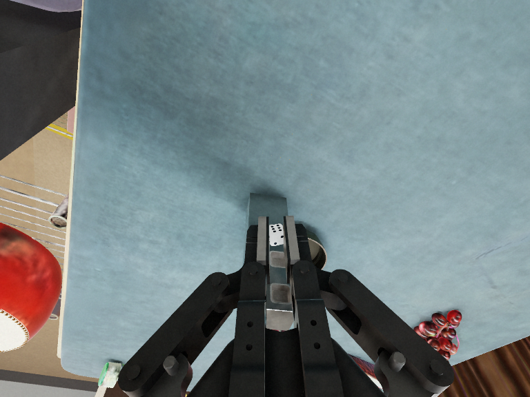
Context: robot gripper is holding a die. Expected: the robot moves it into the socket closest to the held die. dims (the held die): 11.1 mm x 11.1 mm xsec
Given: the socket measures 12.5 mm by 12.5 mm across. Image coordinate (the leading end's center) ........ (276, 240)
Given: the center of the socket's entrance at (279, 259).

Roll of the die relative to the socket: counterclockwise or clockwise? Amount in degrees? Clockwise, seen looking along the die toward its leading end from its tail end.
counterclockwise, 14°

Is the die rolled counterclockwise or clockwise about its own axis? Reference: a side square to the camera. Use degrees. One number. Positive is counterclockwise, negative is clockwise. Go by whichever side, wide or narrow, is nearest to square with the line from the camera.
+17

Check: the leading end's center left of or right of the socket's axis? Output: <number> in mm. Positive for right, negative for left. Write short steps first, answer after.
Leading end at (276, 240), socket at (279, 259)
Gap along the axis ≈ 22.1 mm
Pushed straight in, it lands at (269, 260)
Its miss has a component of 8.3 px left
Scale that way ≈ 1.37 px/mm
Offset = 8.3 / 1.37 = 6.1 mm
Answer: -6.1

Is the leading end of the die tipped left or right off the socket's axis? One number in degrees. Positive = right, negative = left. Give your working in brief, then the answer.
Leading end at (276, 240)
10 mm back along its center line: (276, 229)
If it were straight, that would be at (279, 231)
The difference has a component of 3.7 px left
At about 1.53 px/mm, that's 3.7 / 1.53 = 2.4 mm
Its tail end leans asin(2.4 / 10) = 14° that way, so its leading end points right
Answer: +14

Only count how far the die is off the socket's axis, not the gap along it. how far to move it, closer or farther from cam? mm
farther, 4.3 mm
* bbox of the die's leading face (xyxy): [266, 234, 286, 247]
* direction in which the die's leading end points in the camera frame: [0.03, 0.83, 0.55]
